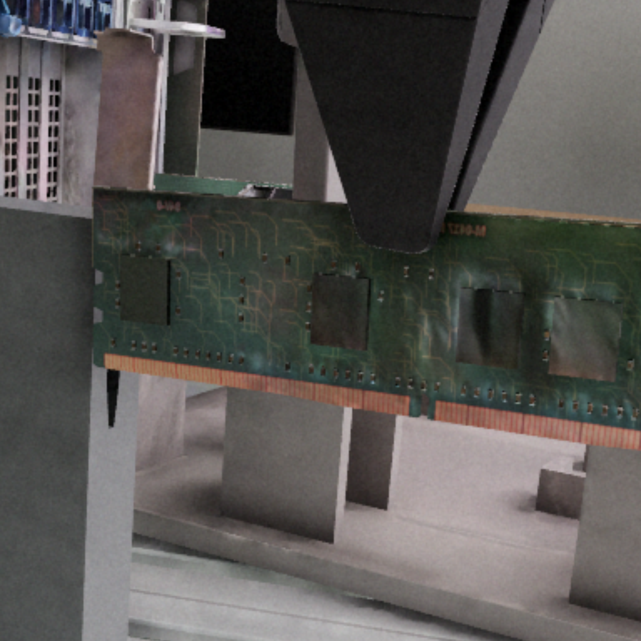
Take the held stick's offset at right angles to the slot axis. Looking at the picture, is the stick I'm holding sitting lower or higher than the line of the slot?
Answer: higher
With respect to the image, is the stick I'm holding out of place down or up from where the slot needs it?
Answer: up
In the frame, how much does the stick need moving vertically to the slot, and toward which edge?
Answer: 11.1 mm, toward the bottom edge
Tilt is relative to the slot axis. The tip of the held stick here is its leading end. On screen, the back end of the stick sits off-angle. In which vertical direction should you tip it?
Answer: Down
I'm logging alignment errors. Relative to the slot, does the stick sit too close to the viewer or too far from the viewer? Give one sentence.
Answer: It sits too close to the viewer.
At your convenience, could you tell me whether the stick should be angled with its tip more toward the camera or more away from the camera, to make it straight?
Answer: Toward
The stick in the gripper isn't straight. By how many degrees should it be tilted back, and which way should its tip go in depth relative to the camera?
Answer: 4.2°, tip toward the camera
